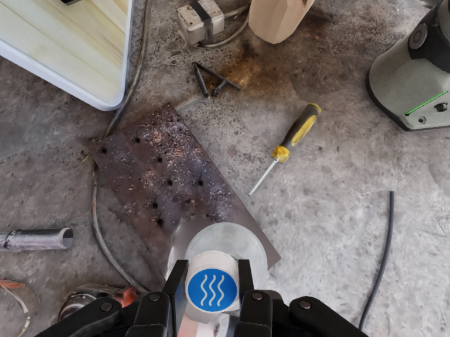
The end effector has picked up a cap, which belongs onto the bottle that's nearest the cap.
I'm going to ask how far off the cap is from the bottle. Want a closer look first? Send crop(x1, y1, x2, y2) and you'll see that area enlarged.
crop(150, 207, 280, 337)
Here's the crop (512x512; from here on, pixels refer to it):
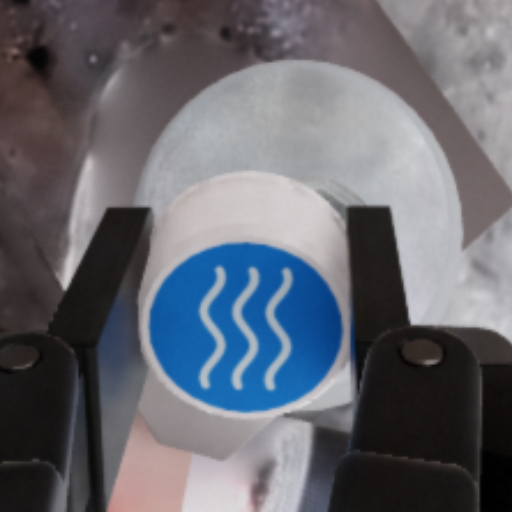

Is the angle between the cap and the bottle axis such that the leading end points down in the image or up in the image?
up

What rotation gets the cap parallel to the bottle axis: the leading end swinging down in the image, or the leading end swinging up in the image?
down

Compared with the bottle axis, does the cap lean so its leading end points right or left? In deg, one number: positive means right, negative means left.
2

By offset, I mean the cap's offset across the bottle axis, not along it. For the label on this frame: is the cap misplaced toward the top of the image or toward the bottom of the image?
Top

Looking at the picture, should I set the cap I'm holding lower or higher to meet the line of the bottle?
lower
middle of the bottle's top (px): (309, 264)
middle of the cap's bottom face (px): (251, 267)
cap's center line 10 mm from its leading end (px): (246, 310)
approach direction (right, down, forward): [-0.02, 0.25, 0.97]
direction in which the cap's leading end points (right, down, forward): [0.02, -0.21, 0.98]

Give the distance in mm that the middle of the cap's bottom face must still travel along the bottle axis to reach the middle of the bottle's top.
Unclear from nearly end-on: roughly 8 to 26 mm. A side view would settle it.
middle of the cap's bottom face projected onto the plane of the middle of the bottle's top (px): (252, 258)
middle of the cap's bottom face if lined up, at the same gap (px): (312, 273)
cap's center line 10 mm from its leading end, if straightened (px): (249, 277)
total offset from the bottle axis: 9.3 mm
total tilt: 27°
